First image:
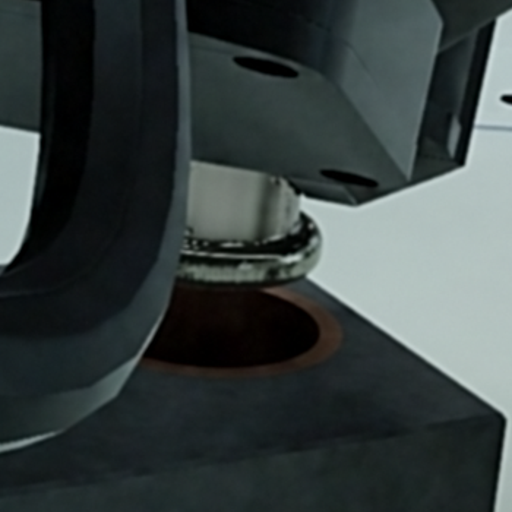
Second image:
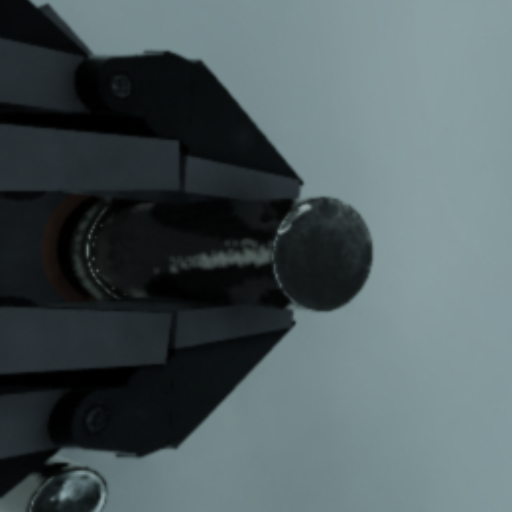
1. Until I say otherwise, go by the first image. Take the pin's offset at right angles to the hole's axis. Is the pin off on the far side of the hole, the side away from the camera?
No
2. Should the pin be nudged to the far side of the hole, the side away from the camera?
Yes
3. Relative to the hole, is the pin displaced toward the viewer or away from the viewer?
Toward the viewer
